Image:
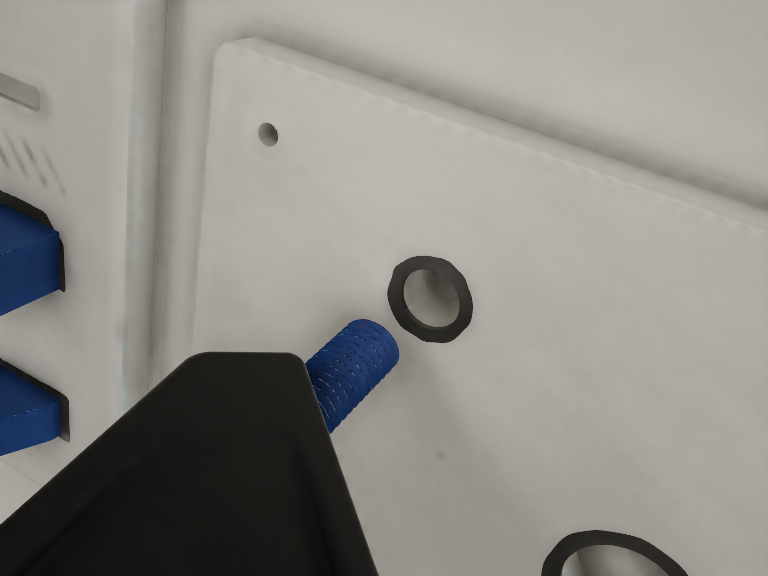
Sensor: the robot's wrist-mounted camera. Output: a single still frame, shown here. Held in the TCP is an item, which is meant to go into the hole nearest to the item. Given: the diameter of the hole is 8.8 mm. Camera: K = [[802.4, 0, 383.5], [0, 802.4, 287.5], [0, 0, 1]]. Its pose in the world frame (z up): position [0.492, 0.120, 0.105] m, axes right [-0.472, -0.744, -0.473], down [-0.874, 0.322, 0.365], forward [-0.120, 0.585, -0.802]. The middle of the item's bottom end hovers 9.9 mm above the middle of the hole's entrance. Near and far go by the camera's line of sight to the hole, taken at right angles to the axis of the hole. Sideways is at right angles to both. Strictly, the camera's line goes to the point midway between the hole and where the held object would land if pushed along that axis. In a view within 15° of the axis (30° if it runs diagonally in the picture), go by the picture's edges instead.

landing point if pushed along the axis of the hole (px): (406,314)
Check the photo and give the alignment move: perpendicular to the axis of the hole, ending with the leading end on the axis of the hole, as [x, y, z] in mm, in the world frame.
[0.7, -4.5, 0.0]
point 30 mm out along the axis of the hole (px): (307,407)
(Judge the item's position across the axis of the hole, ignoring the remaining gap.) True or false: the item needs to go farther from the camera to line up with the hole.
False
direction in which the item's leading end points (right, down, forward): [0.52, -0.45, 0.72]
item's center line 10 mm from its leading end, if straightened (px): (331,380)
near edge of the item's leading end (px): (388,330)
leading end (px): (372,344)
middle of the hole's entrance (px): (429,300)
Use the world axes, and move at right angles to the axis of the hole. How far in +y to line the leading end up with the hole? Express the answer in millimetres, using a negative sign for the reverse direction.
-4.5
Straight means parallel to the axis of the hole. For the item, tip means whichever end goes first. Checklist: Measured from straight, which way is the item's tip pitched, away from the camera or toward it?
The tip is pitched 7° toward the camera.
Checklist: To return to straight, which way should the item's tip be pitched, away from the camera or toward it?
The tip should be pitched 7° away from the camera.
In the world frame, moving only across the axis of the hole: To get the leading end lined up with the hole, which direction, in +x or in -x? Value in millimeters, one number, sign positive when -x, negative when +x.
-0.7
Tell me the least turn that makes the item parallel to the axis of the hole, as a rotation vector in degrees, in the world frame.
[7, 4, 0]
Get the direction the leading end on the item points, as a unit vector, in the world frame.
[0.06, -0.12, -0.99]
